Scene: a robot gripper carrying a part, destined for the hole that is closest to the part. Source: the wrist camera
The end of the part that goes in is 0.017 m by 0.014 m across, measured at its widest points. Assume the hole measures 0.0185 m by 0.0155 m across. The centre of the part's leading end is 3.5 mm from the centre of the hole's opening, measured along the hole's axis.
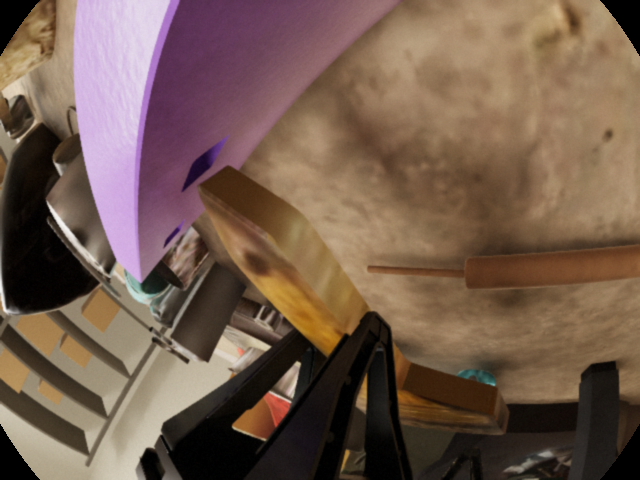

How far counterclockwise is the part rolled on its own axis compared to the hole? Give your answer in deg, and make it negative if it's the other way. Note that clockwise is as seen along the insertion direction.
0
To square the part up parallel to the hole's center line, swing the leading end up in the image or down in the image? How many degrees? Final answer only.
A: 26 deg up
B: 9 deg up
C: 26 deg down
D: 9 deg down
D
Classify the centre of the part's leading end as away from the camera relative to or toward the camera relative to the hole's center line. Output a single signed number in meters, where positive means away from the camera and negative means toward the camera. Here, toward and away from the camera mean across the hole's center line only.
0.004
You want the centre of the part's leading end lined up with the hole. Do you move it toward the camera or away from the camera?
Toward
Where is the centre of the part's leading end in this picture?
(211, 175)
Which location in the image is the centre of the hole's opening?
(203, 164)
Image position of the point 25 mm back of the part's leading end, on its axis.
(260, 236)
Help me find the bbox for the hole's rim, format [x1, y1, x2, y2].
[180, 133, 230, 194]
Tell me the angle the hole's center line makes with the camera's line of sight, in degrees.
78
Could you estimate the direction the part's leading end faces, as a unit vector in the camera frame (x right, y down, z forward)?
[-0.58, -0.76, -0.31]
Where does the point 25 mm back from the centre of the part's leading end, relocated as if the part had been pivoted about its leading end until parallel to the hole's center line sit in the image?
(268, 228)
